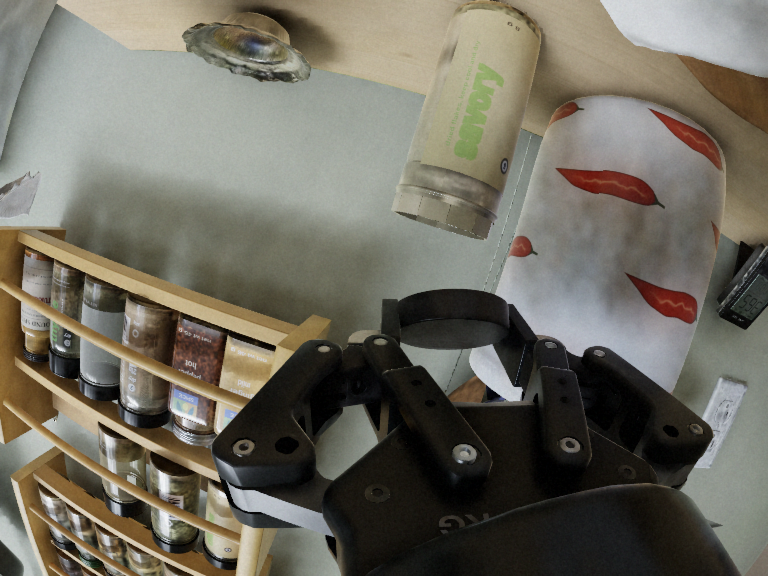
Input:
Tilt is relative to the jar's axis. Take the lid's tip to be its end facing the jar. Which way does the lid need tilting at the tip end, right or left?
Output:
Right

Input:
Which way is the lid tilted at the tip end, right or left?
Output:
Left

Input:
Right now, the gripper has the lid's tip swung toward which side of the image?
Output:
Left

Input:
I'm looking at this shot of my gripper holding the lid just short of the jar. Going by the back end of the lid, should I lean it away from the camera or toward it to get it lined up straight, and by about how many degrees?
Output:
Away from the camera, 29°

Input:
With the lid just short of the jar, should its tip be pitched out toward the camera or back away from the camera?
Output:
Out toward the camera

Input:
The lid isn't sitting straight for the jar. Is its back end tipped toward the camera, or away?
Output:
Toward

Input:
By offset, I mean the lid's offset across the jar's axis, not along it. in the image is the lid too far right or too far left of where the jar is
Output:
too far right

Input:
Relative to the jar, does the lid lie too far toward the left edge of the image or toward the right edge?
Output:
It lies too far toward the right edge.

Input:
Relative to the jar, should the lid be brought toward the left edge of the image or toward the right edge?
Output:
It should be brought toward the left edge.
